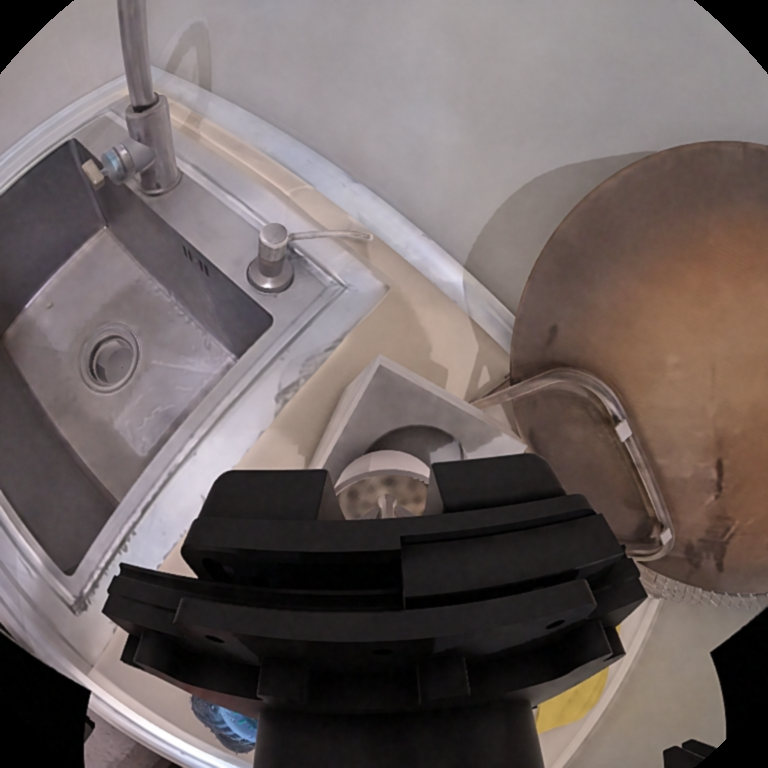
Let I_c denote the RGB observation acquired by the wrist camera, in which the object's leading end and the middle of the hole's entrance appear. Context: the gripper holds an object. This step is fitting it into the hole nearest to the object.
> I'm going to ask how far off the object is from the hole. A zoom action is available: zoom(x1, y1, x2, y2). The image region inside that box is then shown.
zoom(240, 300, 520, 580)
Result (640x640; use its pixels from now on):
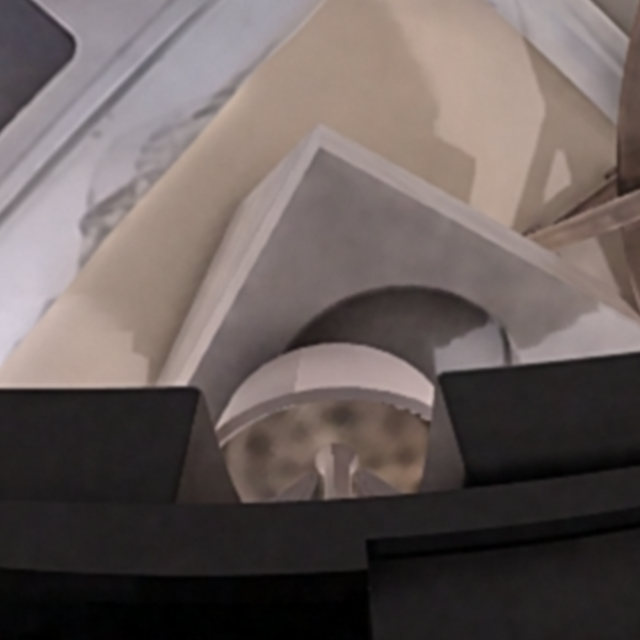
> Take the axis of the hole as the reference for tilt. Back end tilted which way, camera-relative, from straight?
Toward the camera.
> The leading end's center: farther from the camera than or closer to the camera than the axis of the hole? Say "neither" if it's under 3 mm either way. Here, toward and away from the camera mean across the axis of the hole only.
farther
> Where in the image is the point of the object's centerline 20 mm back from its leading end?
(338, 497)
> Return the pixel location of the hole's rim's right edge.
(527, 389)
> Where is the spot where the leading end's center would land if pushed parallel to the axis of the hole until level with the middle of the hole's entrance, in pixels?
(336, 446)
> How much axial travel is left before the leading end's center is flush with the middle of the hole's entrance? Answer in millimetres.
2.2 mm
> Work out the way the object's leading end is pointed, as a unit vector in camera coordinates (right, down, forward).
[-0.02, -0.19, 0.98]
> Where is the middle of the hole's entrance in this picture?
(399, 407)
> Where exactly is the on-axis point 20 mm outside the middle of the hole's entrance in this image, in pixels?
(408, 452)
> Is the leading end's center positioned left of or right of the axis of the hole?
left
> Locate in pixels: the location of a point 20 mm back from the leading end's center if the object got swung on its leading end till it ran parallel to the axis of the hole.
(338, 499)
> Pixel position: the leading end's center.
(336, 451)
